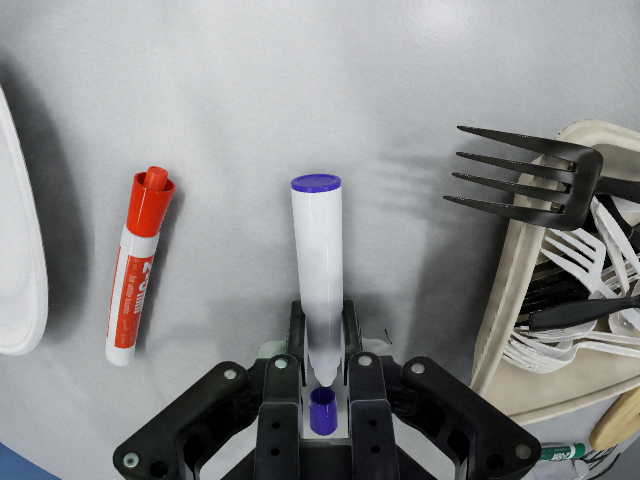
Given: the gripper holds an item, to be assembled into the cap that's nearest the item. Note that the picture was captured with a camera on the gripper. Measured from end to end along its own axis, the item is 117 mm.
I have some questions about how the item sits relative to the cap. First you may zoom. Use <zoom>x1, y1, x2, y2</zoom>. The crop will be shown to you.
<zoom>270, 350, 370, 450</zoom>
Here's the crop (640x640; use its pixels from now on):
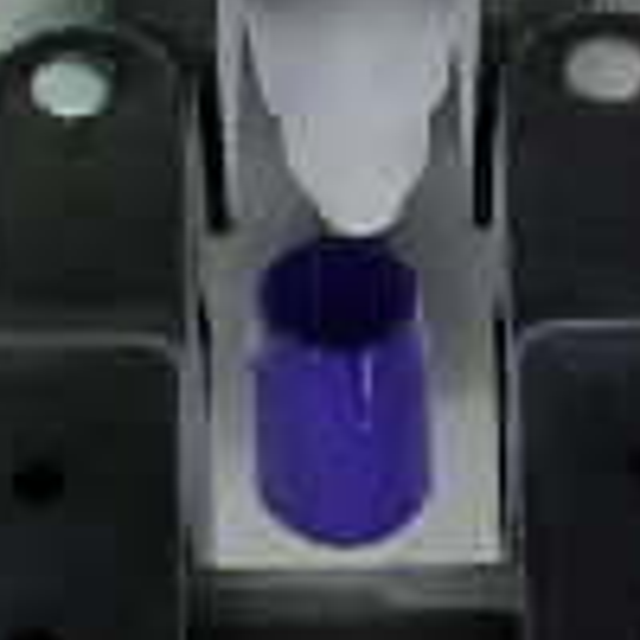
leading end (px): (367, 247)
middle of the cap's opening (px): (337, 294)
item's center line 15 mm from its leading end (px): (362, 137)
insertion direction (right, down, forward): [0.03, 0.91, 0.42]
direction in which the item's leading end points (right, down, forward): [0.05, 0.90, 0.44]
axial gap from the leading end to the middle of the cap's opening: 6.9 mm
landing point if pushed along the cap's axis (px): (368, 294)

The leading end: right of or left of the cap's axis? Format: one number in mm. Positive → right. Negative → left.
2.8

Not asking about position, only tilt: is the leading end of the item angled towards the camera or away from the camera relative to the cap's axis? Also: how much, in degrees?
1° away
